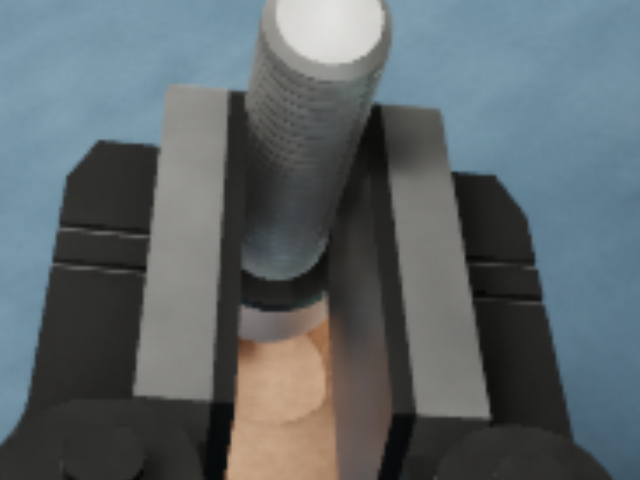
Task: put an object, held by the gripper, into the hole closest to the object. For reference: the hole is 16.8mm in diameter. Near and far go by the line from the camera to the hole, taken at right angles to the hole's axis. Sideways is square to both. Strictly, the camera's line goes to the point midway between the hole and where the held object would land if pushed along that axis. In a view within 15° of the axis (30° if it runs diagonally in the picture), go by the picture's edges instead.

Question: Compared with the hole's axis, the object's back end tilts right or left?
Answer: left
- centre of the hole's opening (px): [269, 349]
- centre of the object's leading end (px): [265, 271]
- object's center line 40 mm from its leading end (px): [313, 79]
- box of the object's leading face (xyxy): [186, 199, 343, 345]
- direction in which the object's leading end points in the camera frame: [-0.16, 0.38, 0.91]
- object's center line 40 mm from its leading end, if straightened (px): [342, 86]
